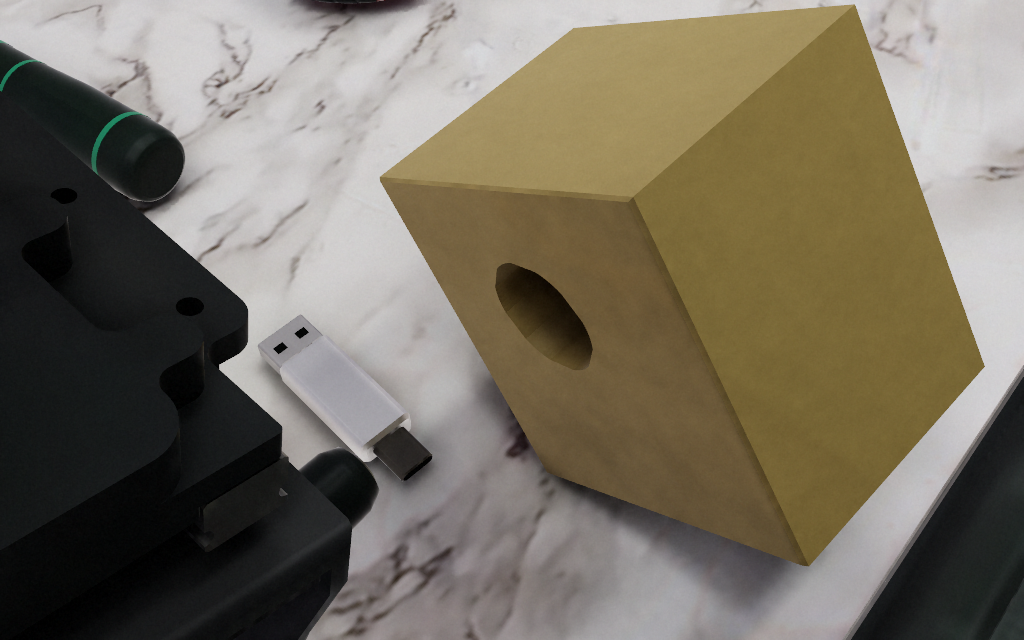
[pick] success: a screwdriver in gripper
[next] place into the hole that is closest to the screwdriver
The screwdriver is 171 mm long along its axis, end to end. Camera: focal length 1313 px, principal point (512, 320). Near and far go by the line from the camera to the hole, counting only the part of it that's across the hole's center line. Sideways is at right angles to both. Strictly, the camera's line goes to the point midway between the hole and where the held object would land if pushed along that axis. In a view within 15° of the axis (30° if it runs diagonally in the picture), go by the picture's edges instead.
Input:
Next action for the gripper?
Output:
Shift the screwdriver 1.3 mm toward the bottom of the picture and 3.1 mm away from the viewer. Then guide it straight in.
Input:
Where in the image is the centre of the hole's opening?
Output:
(542, 317)
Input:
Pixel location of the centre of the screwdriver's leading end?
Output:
(362, 466)
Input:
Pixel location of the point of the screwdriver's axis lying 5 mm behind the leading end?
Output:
(338, 487)
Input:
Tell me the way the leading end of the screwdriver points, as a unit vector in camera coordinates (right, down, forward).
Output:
[0.69, -0.62, 0.39]
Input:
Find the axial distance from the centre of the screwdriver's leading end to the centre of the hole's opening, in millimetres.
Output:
41.2
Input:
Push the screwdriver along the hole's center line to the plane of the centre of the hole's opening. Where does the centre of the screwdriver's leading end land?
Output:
(543, 306)
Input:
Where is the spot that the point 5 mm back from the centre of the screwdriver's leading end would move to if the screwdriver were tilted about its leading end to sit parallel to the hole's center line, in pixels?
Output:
(338, 487)
